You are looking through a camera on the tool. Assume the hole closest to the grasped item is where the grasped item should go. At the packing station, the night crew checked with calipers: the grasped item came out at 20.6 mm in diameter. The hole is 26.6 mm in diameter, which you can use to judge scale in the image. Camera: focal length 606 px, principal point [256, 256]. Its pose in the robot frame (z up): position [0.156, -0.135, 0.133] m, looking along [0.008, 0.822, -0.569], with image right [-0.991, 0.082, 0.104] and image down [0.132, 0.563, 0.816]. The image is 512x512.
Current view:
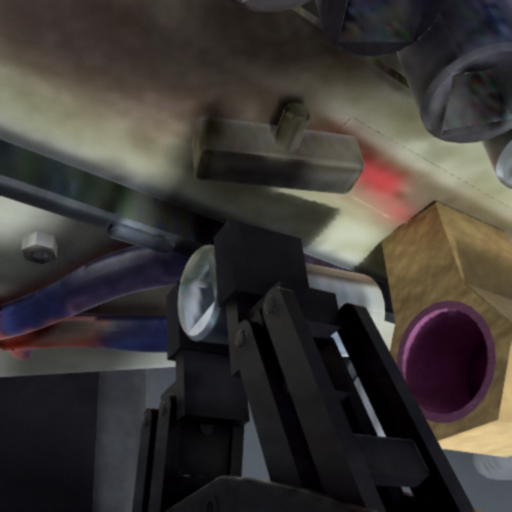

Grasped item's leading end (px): [358, 315]
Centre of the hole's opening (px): [442, 360]
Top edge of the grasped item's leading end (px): [365, 274]
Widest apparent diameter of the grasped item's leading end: 83 px
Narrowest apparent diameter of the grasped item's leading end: 55 px
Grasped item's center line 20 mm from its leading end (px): [292, 306]
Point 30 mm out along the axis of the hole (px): [354, 338]
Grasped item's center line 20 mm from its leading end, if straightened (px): [295, 298]
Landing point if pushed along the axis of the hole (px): [417, 331]
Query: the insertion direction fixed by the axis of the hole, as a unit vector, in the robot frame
[-0.78, 0.63, 0.00]
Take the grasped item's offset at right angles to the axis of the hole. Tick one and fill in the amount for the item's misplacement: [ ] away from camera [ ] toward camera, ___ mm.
Away from camera, 10.1 mm
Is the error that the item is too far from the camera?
Yes
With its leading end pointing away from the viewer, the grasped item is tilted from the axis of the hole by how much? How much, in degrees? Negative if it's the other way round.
-1
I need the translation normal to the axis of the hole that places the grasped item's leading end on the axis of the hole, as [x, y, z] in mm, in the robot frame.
[-3.0, -3.7, 10.5]
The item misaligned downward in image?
No
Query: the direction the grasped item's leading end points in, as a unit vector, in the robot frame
[-0.81, 0.58, -0.07]
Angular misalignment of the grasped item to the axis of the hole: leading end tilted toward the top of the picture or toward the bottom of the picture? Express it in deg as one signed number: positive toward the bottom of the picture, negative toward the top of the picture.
-5
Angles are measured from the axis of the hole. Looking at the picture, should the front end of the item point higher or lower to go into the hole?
lower
